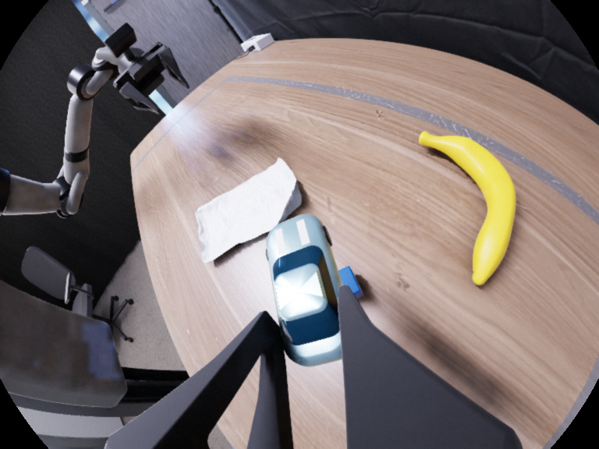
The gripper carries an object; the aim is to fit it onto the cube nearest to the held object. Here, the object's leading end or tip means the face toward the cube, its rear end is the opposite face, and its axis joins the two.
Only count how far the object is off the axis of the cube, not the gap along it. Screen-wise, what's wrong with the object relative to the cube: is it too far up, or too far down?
It's too far down on the screen.
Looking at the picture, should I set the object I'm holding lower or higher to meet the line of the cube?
higher
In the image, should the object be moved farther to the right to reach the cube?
No
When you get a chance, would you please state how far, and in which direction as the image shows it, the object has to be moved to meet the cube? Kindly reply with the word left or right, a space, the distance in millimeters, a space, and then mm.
left 2.4 mm
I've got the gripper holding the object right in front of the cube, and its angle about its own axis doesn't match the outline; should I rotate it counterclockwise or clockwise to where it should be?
Rotate it 7° counterclockwise.
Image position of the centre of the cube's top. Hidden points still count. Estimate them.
[341, 284]
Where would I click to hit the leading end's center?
[311, 288]
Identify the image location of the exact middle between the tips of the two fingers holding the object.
[307, 309]
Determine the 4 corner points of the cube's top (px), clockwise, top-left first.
[322, 277], [348, 264], [361, 290], [333, 303]
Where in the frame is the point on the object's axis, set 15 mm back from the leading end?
[300, 279]
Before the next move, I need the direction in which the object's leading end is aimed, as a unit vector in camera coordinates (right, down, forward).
[0.37, 0.49, 0.79]
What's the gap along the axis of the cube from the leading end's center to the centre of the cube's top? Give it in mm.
Unclear at this size: probably 70 to 91 mm. A closer look would help.
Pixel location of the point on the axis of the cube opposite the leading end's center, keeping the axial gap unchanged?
[306, 245]
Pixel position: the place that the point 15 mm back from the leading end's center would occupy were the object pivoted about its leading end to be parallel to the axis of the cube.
[300, 280]
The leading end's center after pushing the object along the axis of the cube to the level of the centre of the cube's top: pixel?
[345, 310]
